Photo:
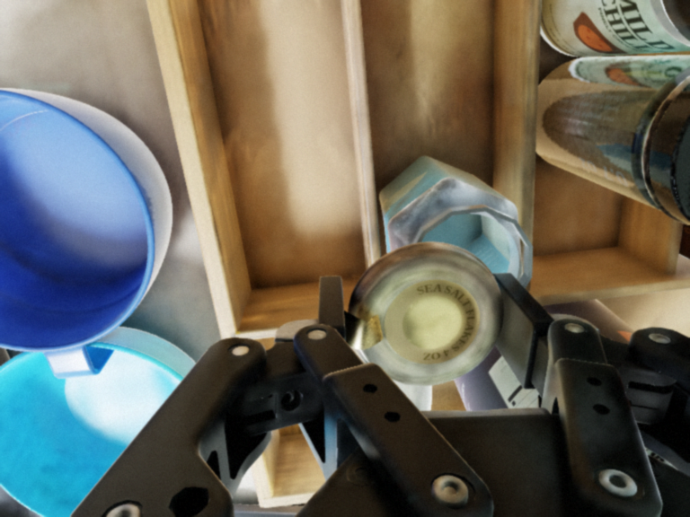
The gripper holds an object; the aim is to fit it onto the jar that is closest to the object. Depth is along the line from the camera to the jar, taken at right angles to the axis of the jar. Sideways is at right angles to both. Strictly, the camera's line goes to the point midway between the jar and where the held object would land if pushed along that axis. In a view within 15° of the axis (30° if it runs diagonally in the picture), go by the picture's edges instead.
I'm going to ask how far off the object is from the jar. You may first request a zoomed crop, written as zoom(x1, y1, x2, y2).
zoom(260, 127, 650, 517)
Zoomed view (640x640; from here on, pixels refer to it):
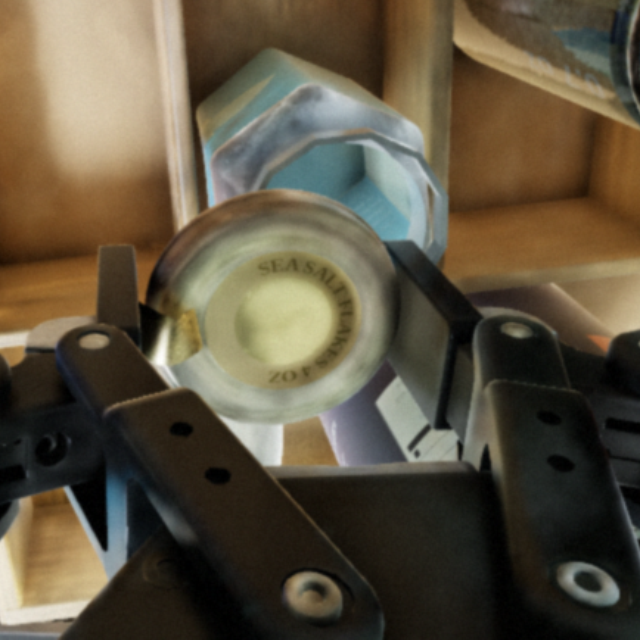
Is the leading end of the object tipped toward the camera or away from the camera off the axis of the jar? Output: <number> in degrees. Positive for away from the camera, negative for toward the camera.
-1
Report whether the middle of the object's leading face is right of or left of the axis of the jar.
left
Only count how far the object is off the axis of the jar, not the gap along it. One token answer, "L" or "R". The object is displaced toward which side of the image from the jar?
L
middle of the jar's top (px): (345, 234)
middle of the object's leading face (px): (269, 306)
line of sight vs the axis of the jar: 28°
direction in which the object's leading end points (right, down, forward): [-0.05, -0.37, 0.93]
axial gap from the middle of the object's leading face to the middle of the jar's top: 12 mm
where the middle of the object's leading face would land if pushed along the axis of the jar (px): (259, 280)
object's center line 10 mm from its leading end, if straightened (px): (280, 330)
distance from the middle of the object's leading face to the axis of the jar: 20 mm
